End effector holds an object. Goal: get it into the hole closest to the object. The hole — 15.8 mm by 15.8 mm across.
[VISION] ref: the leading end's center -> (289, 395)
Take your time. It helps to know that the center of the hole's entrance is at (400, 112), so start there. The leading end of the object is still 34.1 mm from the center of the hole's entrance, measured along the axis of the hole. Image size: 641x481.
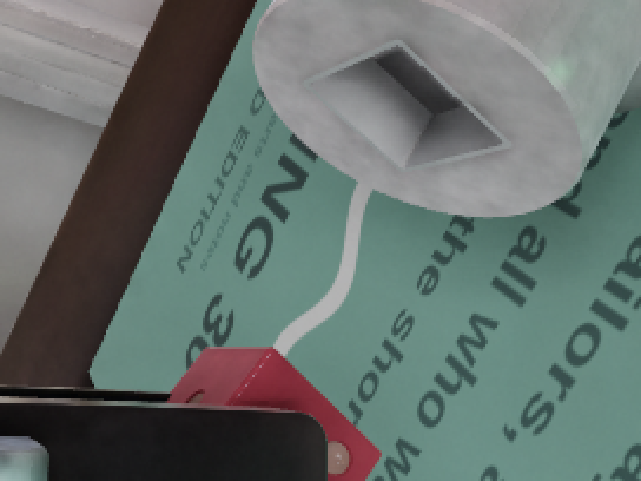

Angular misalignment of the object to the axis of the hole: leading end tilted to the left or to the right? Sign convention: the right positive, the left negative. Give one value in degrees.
5
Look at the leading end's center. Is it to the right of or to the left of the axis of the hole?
right
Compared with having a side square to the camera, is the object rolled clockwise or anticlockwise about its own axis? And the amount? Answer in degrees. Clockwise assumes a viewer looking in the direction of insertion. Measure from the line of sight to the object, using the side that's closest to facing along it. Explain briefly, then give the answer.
Across its leading end, its midline runs from (236, 344) to (341, 446)
Square to the camera, that would run from (227, 349) to (354, 444)
So it's rolled about 24° clockwise
Final answer: clockwise, 24°
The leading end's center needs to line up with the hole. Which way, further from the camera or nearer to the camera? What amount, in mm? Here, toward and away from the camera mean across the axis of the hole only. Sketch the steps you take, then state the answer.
Leading end at (289, 395), hole at (400, 112)
Gap along the axis ≈ 34.1 mm
Pushed straight in, it lands at (438, 141)
Its miss has a component of 9.3 px further from the camera
Scale that way ≈ 5.12 px/mm
Offset = 9.3 / 5.12 = 1.8 mm
Final answer: nearer, 1.8 mm
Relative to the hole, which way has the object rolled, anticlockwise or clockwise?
anticlockwise
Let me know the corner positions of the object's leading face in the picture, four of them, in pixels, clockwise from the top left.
(205, 345), (273, 344), (386, 454), (302, 439)
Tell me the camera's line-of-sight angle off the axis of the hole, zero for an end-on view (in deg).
56°
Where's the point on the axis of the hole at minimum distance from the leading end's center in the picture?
(246, 362)
